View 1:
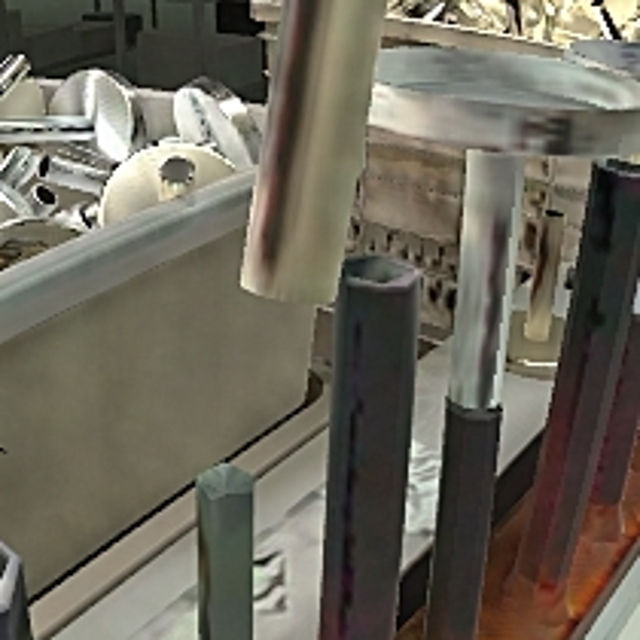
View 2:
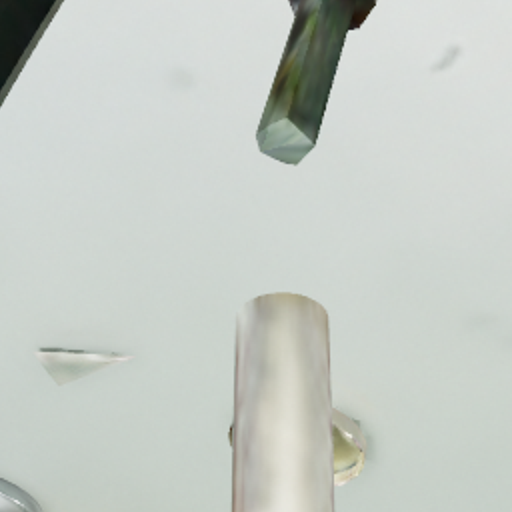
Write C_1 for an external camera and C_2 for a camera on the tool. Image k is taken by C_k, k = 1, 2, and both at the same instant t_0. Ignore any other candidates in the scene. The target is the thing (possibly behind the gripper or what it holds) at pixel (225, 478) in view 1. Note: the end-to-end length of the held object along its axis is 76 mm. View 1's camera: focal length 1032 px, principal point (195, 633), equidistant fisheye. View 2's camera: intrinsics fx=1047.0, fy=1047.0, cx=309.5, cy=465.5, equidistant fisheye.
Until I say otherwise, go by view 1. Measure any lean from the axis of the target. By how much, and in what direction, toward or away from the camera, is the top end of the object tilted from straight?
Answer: 10° away from the camera
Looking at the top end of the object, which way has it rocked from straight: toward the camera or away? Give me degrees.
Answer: Away from the camera, 10°
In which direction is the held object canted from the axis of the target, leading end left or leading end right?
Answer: Left
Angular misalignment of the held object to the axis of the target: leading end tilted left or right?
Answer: Left
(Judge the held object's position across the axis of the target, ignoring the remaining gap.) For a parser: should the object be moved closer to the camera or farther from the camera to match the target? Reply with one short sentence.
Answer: It should be moved closer to the camera.
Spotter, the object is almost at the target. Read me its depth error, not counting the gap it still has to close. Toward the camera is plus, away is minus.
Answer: -3.0 mm
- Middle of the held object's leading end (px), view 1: (287, 290)
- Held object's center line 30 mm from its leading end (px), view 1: (325, 60)
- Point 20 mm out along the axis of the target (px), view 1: (223, 350)
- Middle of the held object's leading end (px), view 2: (282, 320)
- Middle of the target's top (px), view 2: (283, 145)
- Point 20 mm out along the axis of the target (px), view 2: (250, 241)
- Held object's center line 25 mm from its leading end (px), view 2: (282, 489)
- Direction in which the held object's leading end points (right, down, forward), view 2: [-0.02, -0.88, 0.47]
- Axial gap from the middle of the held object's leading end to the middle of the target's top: 27.3 mm
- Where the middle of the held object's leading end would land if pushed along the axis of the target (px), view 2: (322, 183)
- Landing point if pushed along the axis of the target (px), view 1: (283, 466)
